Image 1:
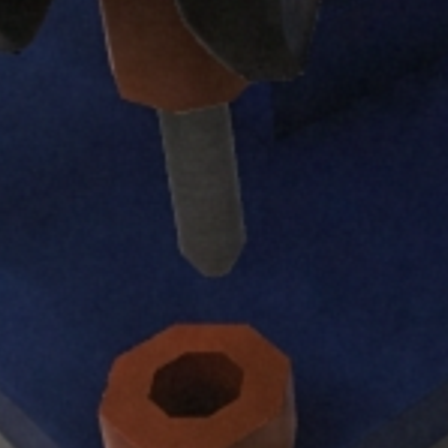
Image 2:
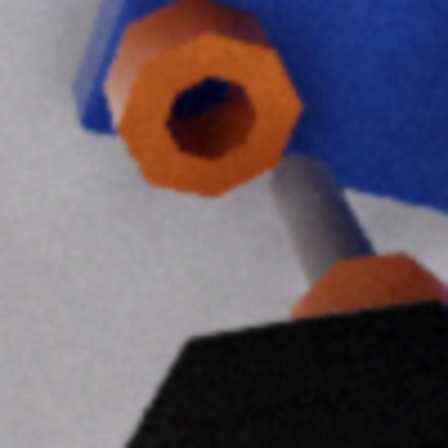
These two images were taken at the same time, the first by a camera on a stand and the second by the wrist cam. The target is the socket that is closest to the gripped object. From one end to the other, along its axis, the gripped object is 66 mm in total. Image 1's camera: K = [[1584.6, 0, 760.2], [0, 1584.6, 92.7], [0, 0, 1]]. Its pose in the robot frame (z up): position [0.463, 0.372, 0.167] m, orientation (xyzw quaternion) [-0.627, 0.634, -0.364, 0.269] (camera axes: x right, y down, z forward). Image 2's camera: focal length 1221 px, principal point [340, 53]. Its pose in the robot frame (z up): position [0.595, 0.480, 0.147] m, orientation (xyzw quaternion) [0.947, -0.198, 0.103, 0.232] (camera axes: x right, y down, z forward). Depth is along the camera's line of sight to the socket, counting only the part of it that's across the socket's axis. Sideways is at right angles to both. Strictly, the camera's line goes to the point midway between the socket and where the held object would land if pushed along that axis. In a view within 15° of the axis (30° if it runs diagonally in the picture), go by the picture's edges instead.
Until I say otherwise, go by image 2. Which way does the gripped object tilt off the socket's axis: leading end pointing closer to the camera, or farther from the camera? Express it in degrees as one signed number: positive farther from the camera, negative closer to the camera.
1
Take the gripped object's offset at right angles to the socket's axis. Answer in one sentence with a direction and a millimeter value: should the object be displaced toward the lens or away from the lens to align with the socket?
It should be displaced 2.2 mm toward the lens.
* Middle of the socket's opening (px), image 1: [196, 384]
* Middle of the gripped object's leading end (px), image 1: [216, 268]
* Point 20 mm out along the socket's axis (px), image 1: [179, 256]
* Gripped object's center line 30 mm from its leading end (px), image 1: [186, 55]
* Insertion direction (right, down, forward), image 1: [-0.12, 0.80, 0.59]
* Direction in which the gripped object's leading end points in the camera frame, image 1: [-0.10, 0.79, 0.60]
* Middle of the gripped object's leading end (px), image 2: [291, 167]
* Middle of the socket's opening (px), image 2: [211, 118]
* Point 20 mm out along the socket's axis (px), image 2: [250, 207]
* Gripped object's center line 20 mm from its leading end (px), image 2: [342, 270]
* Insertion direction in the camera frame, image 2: [-0.29, -0.40, 0.87]
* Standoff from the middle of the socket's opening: 13.1 mm
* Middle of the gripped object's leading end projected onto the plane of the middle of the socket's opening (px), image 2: [262, 113]
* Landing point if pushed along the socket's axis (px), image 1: [226, 349]
